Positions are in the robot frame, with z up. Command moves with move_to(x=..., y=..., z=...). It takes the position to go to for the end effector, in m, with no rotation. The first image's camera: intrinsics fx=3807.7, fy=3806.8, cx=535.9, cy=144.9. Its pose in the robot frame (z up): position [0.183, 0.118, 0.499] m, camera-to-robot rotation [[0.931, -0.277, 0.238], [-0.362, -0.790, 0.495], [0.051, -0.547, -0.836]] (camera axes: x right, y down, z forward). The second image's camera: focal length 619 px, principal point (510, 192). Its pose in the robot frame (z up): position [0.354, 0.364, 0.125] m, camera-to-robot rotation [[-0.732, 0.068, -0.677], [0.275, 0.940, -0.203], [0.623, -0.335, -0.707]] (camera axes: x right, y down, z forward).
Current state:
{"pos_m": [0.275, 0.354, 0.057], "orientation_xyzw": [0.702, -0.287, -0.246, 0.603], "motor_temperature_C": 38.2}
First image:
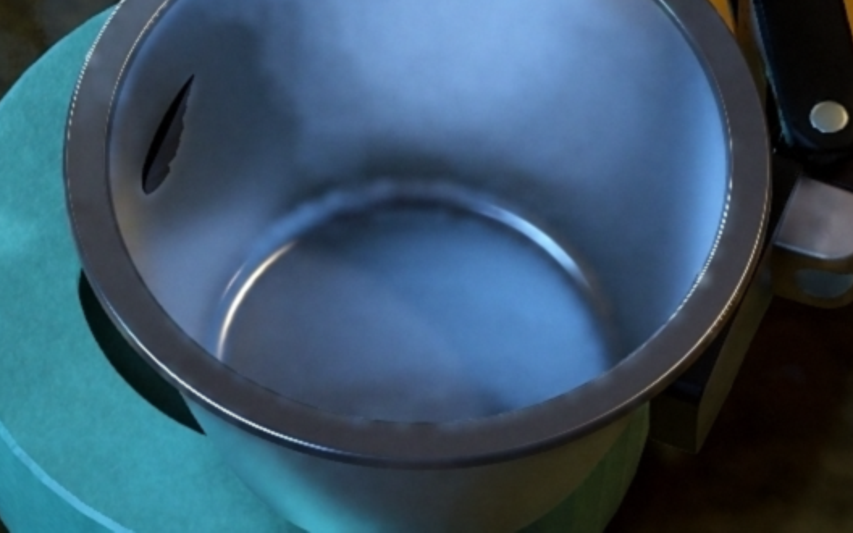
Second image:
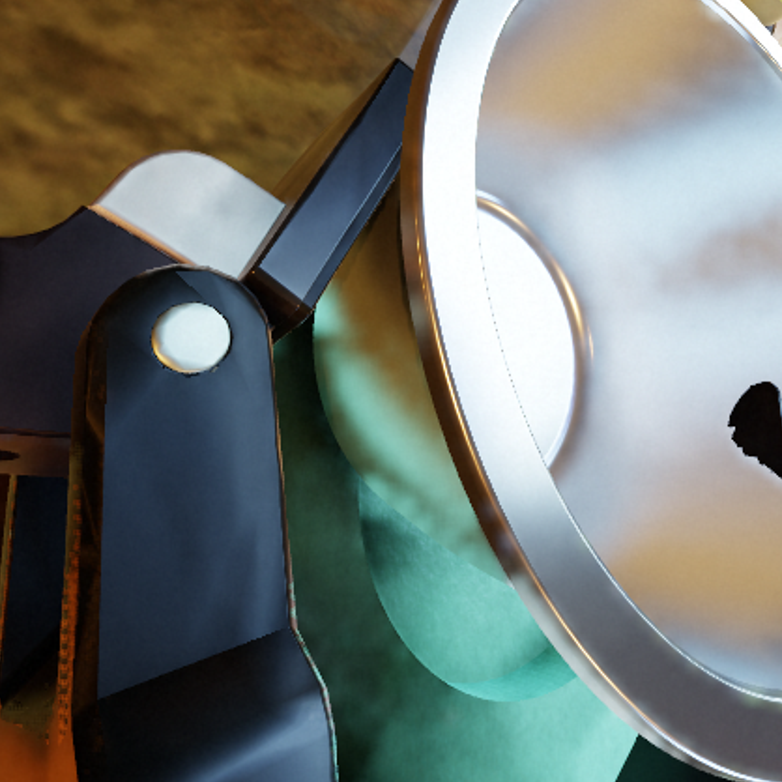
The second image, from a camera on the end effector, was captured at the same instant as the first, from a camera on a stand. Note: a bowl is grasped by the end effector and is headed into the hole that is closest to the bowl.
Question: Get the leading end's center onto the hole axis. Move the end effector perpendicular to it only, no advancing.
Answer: move_to(x=0.268, y=0.378, z=0.057)

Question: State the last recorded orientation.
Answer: [0.702, -0.287, -0.246, 0.603]
